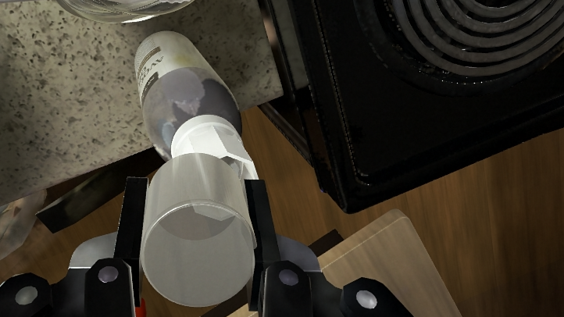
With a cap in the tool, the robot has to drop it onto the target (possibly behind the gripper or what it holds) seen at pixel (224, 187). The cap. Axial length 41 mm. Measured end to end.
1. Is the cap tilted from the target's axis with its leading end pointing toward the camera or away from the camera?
away

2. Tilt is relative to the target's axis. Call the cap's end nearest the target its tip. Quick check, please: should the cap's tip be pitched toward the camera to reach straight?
Yes

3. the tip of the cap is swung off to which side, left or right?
right

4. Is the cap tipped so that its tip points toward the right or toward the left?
Its tip points toward the right.
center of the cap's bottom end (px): (195, 198)
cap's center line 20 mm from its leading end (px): (196, 222)
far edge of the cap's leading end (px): (211, 240)
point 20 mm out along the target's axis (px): (237, 216)
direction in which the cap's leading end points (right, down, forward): [-0.04, -0.18, 0.98]
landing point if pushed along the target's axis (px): (193, 191)
